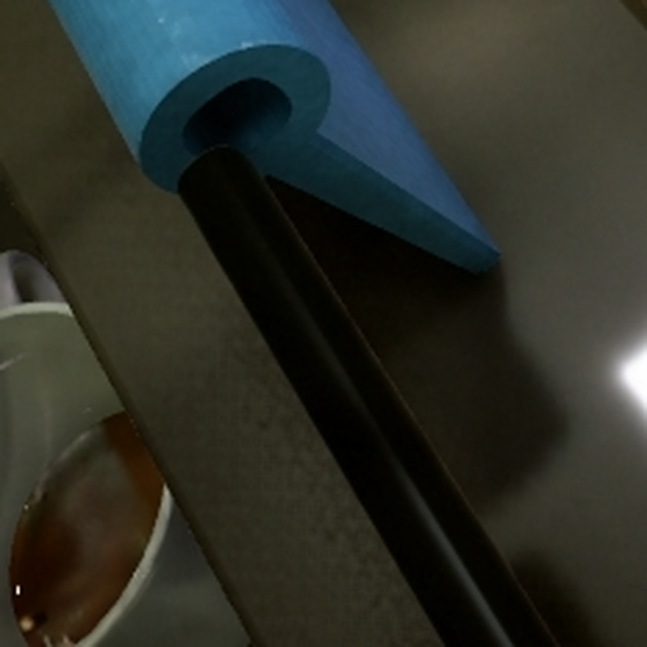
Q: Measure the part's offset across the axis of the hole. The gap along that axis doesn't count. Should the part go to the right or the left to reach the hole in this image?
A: The right
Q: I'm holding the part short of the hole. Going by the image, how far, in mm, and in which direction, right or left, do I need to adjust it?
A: 5 mm, right
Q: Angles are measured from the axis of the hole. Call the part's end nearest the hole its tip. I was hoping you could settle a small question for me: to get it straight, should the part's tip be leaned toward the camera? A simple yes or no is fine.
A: Yes
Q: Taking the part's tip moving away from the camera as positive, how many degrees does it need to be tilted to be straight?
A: -3°
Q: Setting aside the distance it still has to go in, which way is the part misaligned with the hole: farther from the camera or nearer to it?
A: Nearer
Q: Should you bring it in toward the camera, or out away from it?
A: Out away from it
